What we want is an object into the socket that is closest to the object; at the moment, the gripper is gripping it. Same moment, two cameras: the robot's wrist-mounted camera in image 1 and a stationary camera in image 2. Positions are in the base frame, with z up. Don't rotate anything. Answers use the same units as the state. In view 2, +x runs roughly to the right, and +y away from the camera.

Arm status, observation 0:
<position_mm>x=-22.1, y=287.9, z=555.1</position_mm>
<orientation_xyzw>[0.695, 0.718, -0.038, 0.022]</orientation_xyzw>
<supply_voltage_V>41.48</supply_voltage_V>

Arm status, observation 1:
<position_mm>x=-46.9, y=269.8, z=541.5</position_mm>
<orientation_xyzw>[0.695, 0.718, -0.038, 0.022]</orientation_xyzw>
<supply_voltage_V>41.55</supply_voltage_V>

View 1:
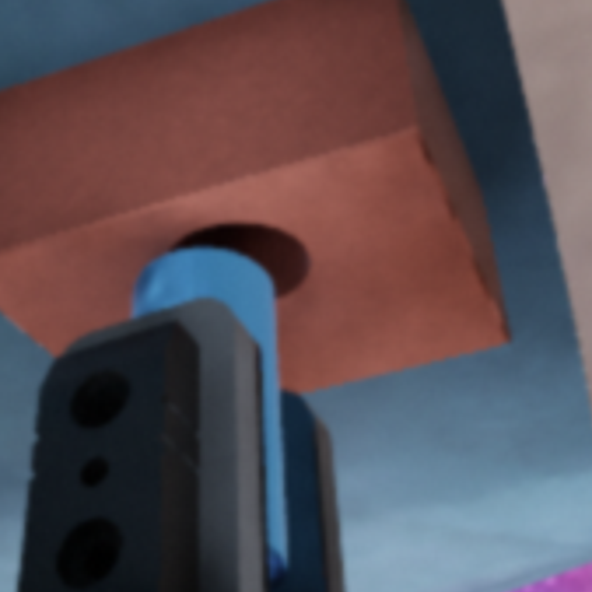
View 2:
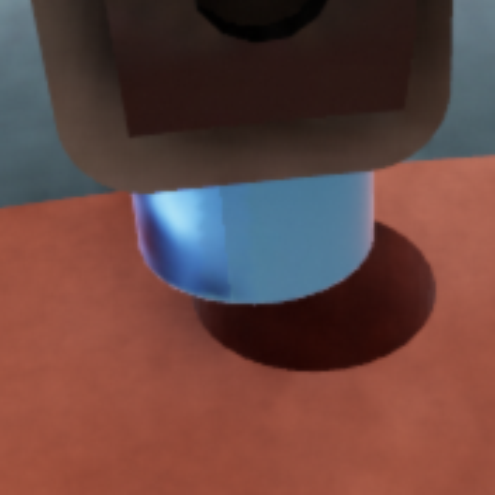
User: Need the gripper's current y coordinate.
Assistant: 269.8

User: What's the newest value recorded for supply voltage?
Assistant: 41.55 V

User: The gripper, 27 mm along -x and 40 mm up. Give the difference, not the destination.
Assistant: x=-27.0, y=0.0, z=40.0

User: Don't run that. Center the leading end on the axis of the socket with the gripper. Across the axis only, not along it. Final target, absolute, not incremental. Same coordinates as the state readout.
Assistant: x=-43.0, y=268.1, z=541.5
